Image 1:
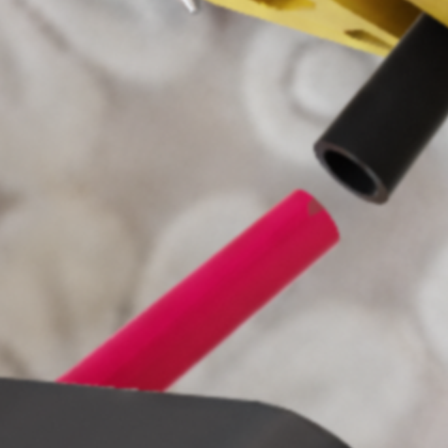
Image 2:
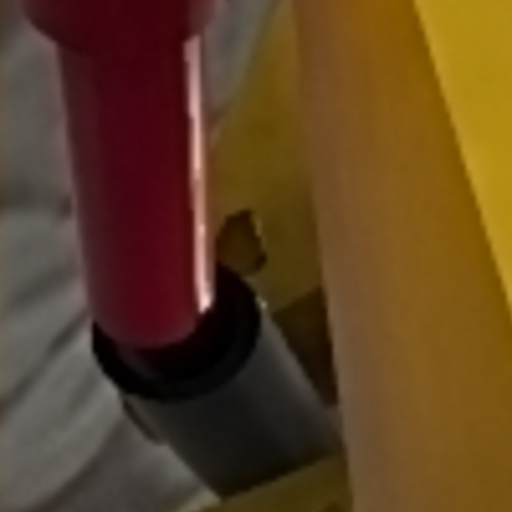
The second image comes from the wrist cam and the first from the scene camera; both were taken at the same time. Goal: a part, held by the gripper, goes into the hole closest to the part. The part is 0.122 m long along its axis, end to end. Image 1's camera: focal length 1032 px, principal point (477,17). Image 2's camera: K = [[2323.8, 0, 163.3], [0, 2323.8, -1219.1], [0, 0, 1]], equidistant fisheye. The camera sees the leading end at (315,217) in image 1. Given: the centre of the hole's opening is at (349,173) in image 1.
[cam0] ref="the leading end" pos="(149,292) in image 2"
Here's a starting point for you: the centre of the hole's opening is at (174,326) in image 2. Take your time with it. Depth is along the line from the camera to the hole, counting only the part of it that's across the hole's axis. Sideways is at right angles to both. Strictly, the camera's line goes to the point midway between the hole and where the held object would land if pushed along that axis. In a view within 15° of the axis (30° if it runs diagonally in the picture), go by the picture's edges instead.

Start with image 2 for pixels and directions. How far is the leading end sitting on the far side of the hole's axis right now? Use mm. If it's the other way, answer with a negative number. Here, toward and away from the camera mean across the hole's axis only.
0.0
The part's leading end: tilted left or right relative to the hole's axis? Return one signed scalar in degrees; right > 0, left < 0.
-13
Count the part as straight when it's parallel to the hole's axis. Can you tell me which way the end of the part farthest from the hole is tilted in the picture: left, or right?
Right
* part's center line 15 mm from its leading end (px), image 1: (204,309)
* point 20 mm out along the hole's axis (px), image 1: (234,321)
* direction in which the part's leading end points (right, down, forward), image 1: [0.66, -0.50, 0.56]
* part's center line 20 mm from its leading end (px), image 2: (135,127)
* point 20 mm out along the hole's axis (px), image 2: (89,207)
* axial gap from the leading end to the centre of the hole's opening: 6.3 mm
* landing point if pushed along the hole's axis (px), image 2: (174,326)
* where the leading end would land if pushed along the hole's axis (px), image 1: (350,173)
